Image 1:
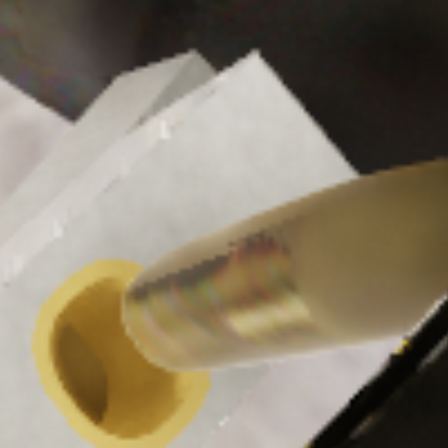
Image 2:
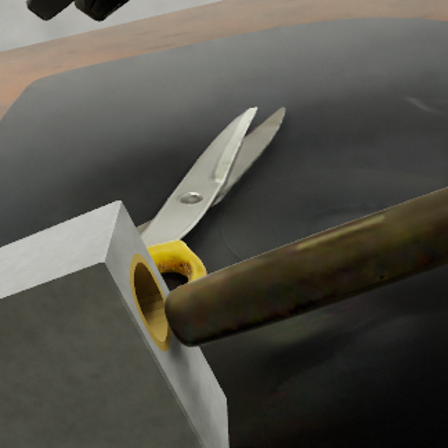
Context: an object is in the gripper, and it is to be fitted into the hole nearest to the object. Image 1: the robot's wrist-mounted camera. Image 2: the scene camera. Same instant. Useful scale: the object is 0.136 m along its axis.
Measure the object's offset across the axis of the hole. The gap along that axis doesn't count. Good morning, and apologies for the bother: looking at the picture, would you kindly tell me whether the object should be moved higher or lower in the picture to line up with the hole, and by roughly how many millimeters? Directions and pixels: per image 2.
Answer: Higher, by 5.1 mm
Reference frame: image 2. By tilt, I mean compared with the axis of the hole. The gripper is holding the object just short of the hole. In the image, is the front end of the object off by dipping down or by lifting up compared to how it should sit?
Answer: down
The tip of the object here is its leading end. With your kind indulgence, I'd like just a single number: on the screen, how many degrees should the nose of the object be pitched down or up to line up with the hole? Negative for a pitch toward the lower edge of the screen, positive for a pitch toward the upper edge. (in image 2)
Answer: +2°
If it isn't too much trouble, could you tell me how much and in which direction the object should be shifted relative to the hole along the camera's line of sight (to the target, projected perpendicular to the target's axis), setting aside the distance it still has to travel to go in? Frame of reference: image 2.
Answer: 3.0 mm toward the camera
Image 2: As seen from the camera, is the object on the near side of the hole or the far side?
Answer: far
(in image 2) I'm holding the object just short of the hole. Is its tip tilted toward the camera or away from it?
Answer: Away from the camera.
